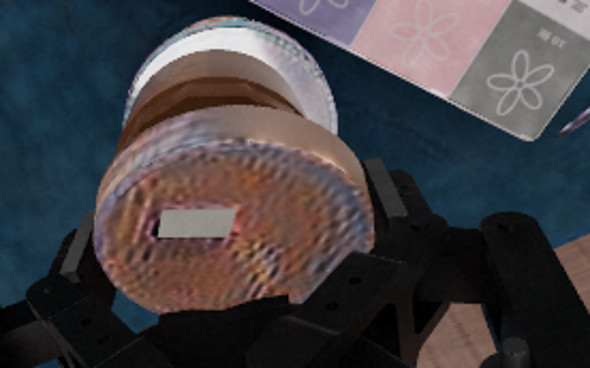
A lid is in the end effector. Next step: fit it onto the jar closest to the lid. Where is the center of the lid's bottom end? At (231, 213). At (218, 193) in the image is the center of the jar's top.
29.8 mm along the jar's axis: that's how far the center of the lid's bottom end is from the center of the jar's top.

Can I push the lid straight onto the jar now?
Not yet. Swing the lid's rear end 20.6° towards the camera, pivoting on its leading end. Move the lid 4.2 mm left and 6.3 mm away from the camera. Then guide it straight on.
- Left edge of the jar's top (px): (112, 199)
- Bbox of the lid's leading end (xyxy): [96, 104, 367, 292]
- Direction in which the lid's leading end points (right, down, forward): [-0.01, -0.74, 0.67]
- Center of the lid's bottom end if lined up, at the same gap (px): (219, 232)
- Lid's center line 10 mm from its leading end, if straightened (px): (232, 228)
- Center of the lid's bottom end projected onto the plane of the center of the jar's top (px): (228, 176)
